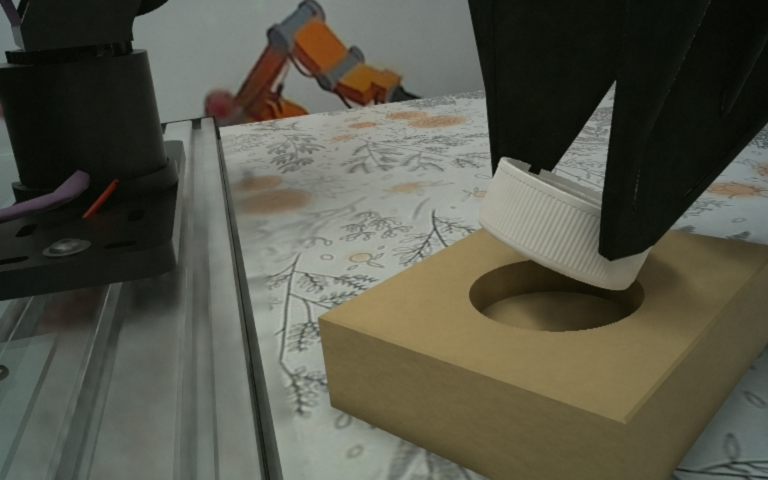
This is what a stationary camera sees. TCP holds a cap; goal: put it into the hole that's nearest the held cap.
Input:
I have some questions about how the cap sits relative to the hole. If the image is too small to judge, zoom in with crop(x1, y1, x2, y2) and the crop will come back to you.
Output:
crop(450, 130, 760, 440)
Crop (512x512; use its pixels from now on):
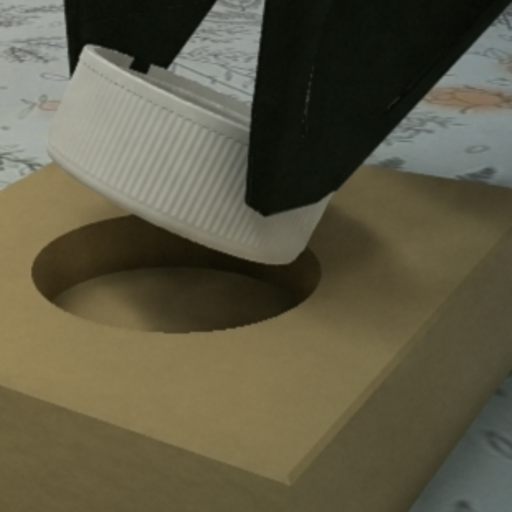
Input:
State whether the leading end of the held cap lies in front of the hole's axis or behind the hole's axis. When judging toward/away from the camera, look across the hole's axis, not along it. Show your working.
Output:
Bottom at (165, 203), hole at (172, 265)
Gap along the axis ≈ 8.8 mm
Pushed straight in, it lands at (166, 257)
Its miss has a component of 8.4 px away from the viewer
Scale that way ≈ 2.86 px/mm
Offset = 8.4 / 2.86 = 2.9 mm
Answer: behind
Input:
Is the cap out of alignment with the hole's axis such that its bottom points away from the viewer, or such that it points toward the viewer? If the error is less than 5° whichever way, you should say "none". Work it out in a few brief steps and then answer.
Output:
If it were straight, the cap would be seen about 68° from end-on
It's seen about 80° from end-on
Its upper end leans 80 - 68 = 12° away from the viewer, so its bottom points toward the viewer
Answer: toward
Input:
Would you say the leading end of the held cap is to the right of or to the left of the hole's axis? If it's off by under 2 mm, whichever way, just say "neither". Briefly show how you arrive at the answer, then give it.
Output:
Bottom at (165, 203), hole at (172, 265)
Gap along the axis ≈ 8.8 mm
Pushed straight in, it lands at (166, 257)
Its miss has a component of 5.1 px to the left
Scale that way ≈ 6.93 px/mm
Offset = 5.1 / 6.93 = 0.7 mm
Answer: neither
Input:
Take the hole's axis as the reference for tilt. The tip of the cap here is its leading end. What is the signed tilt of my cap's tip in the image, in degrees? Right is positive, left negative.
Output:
-26°
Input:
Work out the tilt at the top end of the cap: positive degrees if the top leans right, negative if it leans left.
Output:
+26°
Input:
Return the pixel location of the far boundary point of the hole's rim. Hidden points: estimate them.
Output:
(170, 211)
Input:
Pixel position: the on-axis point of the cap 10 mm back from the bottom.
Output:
(195, 141)
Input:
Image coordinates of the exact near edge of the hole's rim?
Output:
(174, 333)
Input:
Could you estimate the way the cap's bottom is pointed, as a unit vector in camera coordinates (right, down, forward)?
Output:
[-0.37, 0.89, 0.25]
